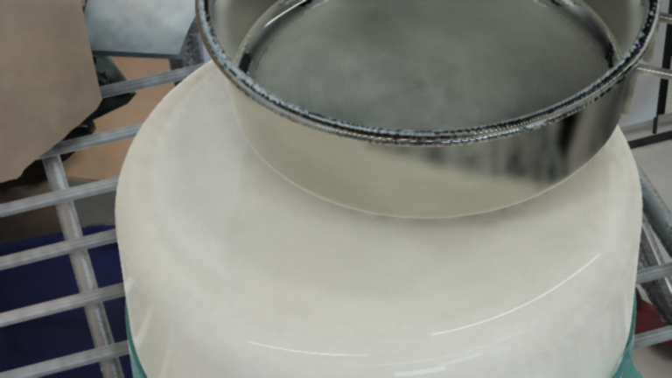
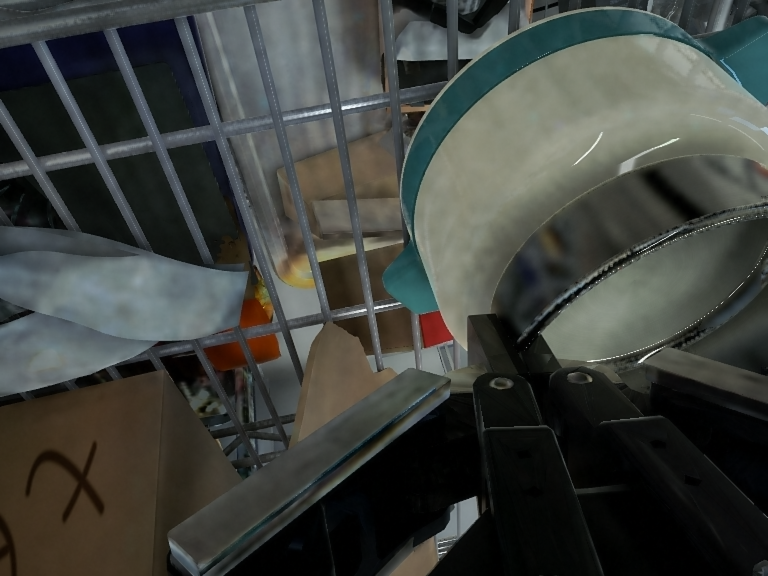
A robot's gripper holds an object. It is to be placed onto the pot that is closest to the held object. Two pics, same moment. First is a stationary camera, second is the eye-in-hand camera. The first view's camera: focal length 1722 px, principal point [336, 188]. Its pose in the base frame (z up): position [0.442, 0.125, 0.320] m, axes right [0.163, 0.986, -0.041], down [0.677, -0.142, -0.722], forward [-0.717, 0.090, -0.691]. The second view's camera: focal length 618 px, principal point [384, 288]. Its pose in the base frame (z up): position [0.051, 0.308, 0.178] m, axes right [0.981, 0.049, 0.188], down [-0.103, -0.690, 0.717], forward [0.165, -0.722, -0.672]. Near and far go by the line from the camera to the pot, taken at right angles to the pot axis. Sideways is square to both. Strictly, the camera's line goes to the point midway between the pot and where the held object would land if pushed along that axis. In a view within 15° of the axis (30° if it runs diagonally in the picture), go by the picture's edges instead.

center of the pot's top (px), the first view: [371, 161]
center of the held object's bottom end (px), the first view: [427, 88]
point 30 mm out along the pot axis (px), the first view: [367, 57]
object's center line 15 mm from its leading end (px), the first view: [426, 35]
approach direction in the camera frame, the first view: [0.04, 0.72, 0.69]
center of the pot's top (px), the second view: [625, 280]
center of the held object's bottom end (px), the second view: [632, 276]
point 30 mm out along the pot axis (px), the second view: [672, 353]
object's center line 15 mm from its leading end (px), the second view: [657, 314]
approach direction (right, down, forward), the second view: [-0.19, -0.72, 0.67]
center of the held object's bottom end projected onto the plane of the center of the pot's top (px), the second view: [615, 249]
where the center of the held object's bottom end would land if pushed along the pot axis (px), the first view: [427, 126]
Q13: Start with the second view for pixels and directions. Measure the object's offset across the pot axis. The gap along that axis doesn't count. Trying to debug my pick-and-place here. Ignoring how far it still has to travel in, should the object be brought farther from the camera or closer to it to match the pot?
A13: Farther
